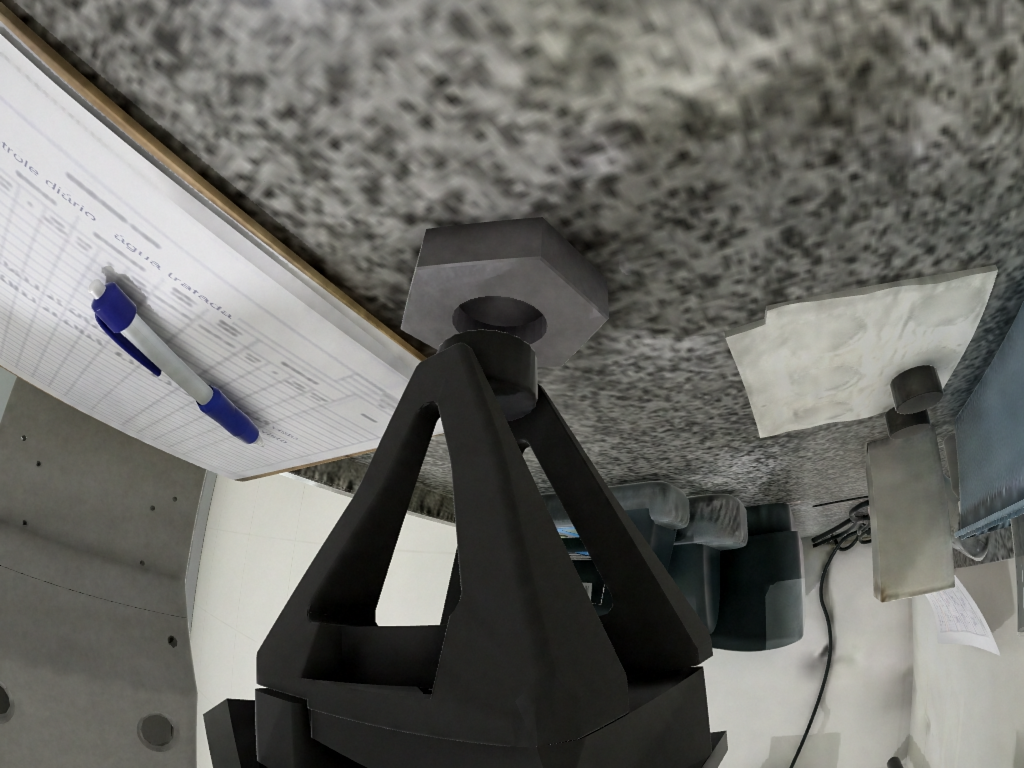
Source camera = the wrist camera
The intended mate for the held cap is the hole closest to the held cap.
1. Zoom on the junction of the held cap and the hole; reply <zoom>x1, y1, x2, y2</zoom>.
<zoom>370, 180, 600, 410</zoom>
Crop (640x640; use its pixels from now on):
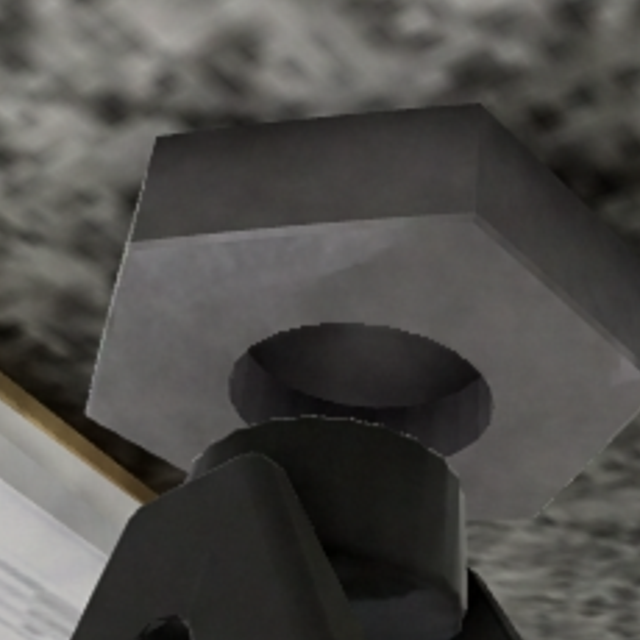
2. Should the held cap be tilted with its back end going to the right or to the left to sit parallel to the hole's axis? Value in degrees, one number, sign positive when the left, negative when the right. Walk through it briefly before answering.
Leading end at [324, 491]
10 mm back along its center line: [319, 589]
If it were straight, that would be at [314, 592]
The difference has a component of 5.3 px to the right
At about 11.62 px/mm, that's 5.3 / 11.62 = 0.5 mm
Its back end leans asin(0.5 / 10) = 3° that way, so its leading end points to the left
Answer: +3
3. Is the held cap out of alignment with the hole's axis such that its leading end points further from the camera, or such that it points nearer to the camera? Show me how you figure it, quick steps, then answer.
If it were straight, the held cap would be seen about 61° from end-on
It's seen about 58° from end-on
Its back end leans 61 - 58 = 3° nearer to the camera, so its leading end points further from the camera
Answer: further
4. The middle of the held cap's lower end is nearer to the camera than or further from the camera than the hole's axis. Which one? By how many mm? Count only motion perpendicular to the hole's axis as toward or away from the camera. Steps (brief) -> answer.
Leading end at [324, 491], hole at [360, 401]
Gap along the axis ≈ 15.2 mm
Pushed straight in, it lands at [339, 353]
Its miss has a component of 45.9 px nearer to the camera
Scale that way ≈ 5.68 px/mm
Offset = 45.9 / 5.68 = 8.1 mm
Answer: 8.1 mm nearer
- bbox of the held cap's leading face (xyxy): [184, 410, 465, 558]
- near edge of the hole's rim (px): [370, 322]
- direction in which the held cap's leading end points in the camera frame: [0.02, -0.87, 0.48]
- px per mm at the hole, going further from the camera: 5.4
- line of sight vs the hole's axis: 57°
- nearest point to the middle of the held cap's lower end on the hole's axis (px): [348, 534]
